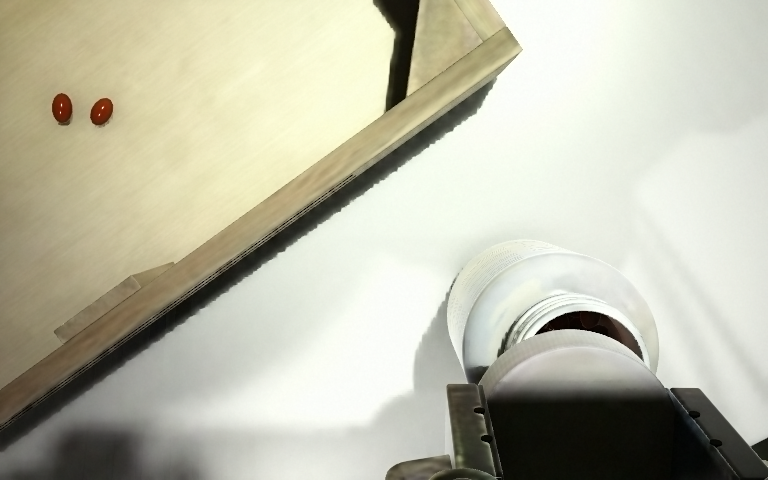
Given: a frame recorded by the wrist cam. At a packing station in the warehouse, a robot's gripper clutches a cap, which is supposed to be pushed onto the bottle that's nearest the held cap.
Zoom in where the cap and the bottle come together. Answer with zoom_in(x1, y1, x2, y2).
zoom_in(330, 70, 740, 480)
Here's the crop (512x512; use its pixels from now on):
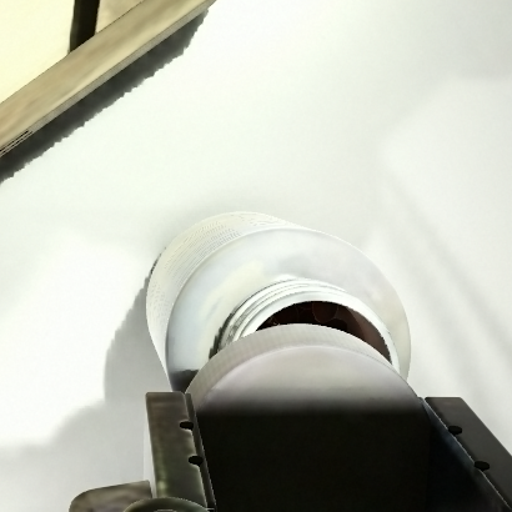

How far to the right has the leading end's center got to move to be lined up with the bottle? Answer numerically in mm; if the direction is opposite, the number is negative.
+13.0

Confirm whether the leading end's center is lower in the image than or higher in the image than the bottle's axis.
Lower

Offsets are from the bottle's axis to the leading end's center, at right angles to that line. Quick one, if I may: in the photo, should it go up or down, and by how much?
Up, 1.6 mm

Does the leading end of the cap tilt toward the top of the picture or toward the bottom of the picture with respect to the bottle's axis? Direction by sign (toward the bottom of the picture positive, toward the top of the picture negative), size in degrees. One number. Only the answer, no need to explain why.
-5

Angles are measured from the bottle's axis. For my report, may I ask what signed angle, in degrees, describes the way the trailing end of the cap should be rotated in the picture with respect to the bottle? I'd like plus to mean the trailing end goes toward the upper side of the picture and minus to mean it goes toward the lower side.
+5°
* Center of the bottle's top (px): [315, 376]
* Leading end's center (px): [294, 441]
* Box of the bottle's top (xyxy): [231, 293, 400, 459]
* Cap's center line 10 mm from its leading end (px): [308, 466]
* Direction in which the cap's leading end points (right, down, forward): [0.01, -0.16, 0.99]
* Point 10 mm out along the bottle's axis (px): [328, 388]
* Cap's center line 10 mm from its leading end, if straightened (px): [309, 460]
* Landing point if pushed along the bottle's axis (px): [251, 384]
